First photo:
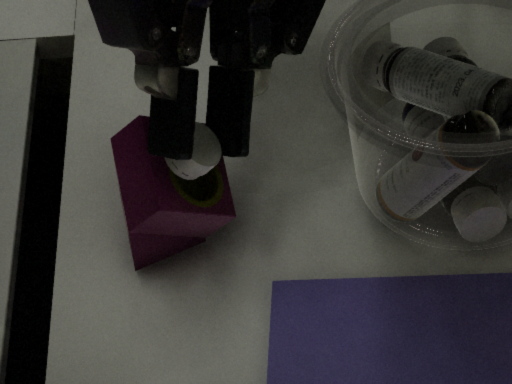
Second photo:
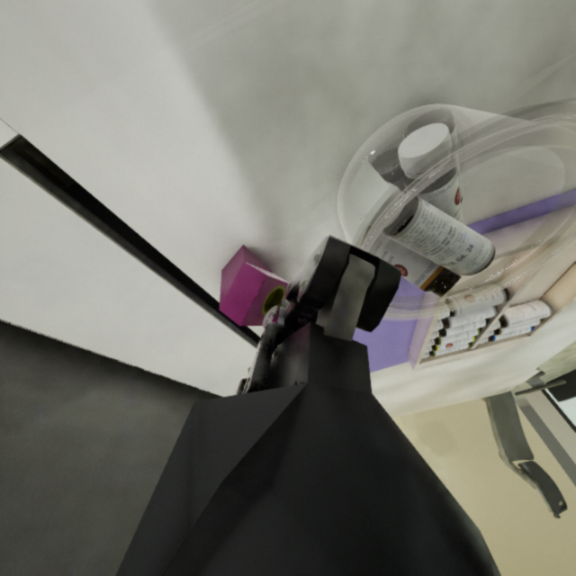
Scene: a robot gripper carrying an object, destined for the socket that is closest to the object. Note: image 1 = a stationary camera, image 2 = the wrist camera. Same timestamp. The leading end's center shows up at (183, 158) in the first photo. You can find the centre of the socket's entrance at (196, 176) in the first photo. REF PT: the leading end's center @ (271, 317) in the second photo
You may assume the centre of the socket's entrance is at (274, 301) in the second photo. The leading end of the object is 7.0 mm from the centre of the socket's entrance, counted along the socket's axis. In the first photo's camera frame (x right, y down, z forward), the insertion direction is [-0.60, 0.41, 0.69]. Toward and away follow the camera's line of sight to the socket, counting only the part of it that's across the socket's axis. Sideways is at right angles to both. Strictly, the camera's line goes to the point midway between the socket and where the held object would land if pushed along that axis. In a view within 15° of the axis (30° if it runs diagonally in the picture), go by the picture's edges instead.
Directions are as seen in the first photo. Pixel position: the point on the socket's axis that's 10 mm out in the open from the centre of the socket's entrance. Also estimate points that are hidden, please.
(209, 166)

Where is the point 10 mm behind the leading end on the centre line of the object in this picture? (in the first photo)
(196, 147)

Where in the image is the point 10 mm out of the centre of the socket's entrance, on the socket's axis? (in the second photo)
(283, 307)

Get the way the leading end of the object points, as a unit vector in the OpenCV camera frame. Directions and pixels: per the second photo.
[-0.77, -0.44, 0.46]

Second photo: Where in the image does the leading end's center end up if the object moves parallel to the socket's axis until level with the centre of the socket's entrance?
(265, 312)

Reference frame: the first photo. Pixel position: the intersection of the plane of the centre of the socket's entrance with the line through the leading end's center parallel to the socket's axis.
(173, 165)

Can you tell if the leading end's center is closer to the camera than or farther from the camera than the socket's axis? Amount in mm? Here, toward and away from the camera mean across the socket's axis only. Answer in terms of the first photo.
6.7 mm closer

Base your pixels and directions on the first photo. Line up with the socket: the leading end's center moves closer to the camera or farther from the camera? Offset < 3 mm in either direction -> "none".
farther

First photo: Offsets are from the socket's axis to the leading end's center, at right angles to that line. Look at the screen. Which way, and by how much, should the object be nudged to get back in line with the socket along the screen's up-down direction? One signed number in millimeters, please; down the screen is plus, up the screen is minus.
+9.7 mm

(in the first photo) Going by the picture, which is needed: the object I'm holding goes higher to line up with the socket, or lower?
lower

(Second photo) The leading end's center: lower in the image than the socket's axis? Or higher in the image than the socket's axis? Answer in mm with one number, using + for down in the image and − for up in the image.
11.7

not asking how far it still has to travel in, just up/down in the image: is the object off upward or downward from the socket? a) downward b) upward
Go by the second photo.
a
